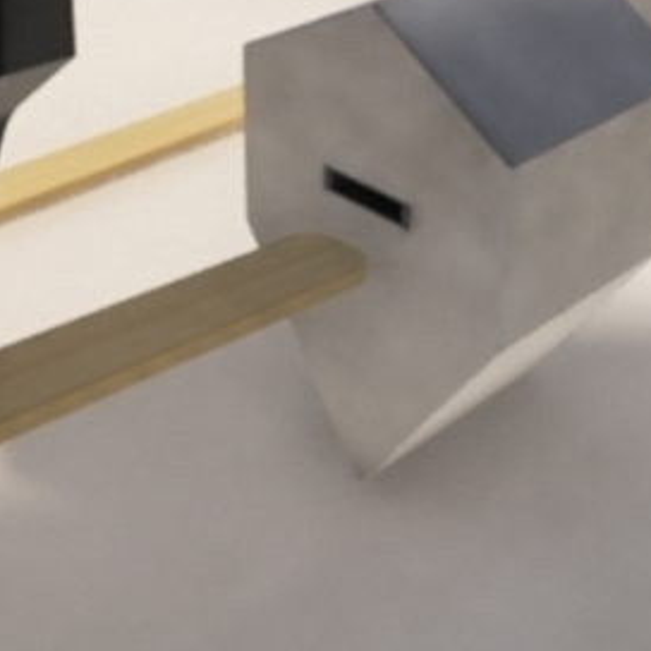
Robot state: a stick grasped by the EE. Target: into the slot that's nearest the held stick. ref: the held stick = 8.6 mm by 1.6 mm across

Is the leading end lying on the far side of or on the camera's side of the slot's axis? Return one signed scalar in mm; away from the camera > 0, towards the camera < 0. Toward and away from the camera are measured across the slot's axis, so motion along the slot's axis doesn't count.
-3.3

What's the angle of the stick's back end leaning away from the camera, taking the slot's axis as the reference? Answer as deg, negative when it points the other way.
-4

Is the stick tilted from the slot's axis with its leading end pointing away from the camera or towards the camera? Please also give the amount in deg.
Away, 4 degrees

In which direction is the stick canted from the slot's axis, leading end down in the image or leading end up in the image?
Down

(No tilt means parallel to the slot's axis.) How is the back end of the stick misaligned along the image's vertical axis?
Tilted up

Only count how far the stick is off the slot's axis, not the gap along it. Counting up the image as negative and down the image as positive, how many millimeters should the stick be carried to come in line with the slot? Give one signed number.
-3.7 mm

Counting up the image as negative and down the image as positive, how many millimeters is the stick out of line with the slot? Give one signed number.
+3.7 mm

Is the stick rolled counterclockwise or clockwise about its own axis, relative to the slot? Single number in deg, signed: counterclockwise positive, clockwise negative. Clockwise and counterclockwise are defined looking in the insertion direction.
2
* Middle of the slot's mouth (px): [366, 196]
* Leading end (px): [345, 251]
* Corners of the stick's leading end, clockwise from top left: [314, 228], [379, 258], [377, 275], [313, 244]
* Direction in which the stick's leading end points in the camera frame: [0.54, -0.29, 0.79]
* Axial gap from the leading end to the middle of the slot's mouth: 7.7 mm
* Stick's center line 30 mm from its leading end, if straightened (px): [64, 393]
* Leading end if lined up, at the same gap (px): [307, 224]
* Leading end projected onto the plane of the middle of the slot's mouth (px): [403, 222]
